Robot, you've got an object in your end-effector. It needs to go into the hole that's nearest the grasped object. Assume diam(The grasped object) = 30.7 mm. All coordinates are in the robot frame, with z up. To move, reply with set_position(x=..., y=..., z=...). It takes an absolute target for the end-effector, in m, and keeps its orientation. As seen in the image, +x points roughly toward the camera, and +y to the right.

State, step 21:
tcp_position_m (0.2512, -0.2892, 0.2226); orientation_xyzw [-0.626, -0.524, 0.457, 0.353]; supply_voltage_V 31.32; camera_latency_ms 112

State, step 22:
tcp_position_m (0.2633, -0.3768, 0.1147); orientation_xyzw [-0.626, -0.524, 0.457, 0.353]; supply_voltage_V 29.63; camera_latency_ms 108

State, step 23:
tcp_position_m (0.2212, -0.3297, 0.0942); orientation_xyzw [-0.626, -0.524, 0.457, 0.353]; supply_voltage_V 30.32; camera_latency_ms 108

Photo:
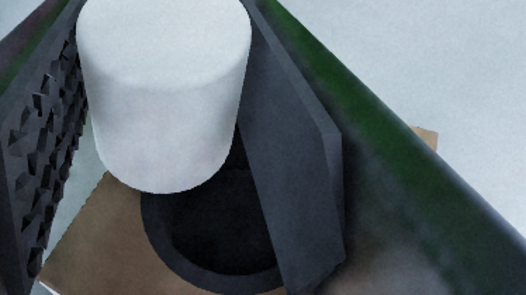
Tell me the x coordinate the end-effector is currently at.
0.2212 m
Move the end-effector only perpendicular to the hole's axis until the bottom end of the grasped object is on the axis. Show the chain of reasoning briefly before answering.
Now at (0.2212, -0.3297, 0.0942)
Move by (0.0138, 0.0132, 0.0000)
x: 0.2212 + 0.0138 = 0.2350
y: -0.3297 + 0.0132 = -0.3165
z: 0.0942 + 0.0000 = 0.0942
Answer: set_position(x=0.2350, y=-0.3165, z=0.0942)
